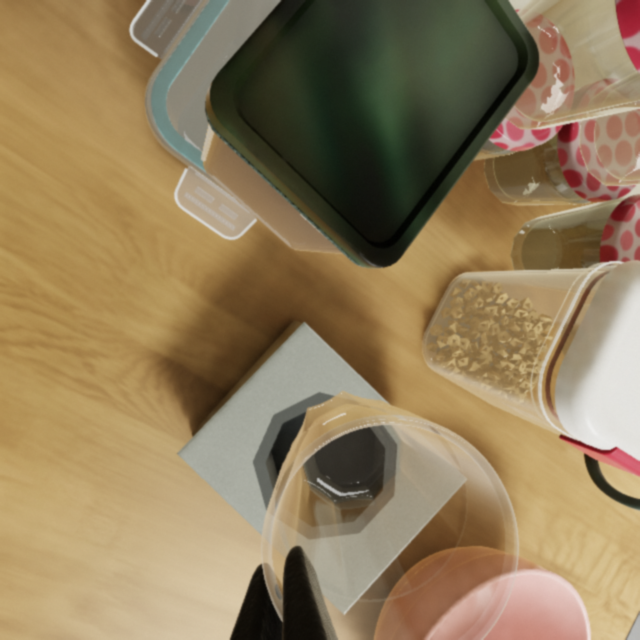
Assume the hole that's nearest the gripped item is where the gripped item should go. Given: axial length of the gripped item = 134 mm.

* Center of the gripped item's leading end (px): (348, 446)
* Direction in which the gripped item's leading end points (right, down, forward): [-0.04, 0.04, 1.00]
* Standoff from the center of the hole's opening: 2.0 mm
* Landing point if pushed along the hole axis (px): (348, 446)
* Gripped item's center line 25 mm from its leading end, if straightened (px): (352, 457)
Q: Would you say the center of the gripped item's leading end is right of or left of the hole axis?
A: Right
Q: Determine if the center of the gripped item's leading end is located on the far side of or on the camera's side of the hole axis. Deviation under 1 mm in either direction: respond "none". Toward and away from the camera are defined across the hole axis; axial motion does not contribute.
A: Camera's side
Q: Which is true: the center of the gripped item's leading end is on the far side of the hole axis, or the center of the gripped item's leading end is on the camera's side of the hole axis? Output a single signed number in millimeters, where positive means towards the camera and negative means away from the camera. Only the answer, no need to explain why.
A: 7.9
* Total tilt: 0 degrees
